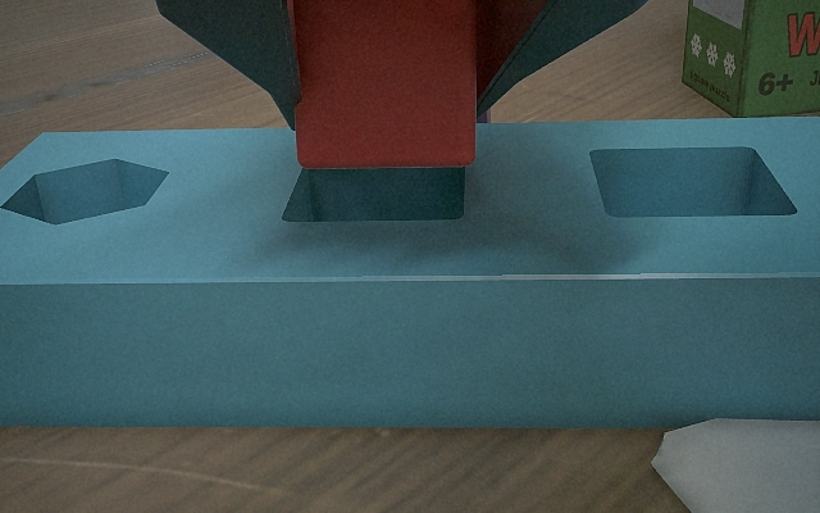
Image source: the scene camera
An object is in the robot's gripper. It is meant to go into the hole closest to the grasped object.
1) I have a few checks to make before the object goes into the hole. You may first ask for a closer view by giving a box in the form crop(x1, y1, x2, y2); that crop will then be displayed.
crop(170, 0, 570, 400)
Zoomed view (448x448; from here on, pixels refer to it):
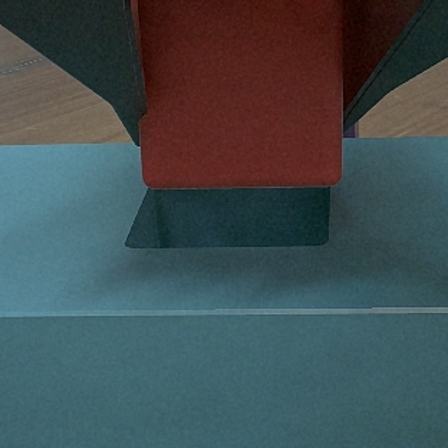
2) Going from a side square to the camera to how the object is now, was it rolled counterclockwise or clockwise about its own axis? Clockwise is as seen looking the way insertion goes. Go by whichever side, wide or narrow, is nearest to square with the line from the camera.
clockwise
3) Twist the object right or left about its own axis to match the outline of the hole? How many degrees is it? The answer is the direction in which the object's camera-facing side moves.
2° left
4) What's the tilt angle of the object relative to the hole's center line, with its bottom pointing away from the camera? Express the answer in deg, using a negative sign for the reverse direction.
-8
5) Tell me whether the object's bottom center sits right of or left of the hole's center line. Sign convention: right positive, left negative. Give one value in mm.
3.2
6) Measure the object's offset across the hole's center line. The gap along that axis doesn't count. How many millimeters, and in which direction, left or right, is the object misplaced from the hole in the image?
3.2 mm, right
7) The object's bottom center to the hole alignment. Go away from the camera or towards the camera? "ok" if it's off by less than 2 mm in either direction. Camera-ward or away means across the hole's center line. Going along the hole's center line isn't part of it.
towards
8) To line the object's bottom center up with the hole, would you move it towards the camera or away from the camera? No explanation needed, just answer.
towards
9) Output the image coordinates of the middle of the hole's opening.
[234, 206]
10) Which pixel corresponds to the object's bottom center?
[246, 168]
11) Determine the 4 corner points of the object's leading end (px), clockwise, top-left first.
[165, 151], [335, 148], [341, 189], [142, 192]
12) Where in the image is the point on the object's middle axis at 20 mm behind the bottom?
[243, 77]
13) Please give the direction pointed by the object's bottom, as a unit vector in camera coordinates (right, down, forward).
[0.02, 0.95, 0.32]
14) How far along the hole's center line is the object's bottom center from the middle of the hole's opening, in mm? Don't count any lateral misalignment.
6.4 mm
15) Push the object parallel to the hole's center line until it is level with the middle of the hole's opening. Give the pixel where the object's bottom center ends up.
[247, 195]
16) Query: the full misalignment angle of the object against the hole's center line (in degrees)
8
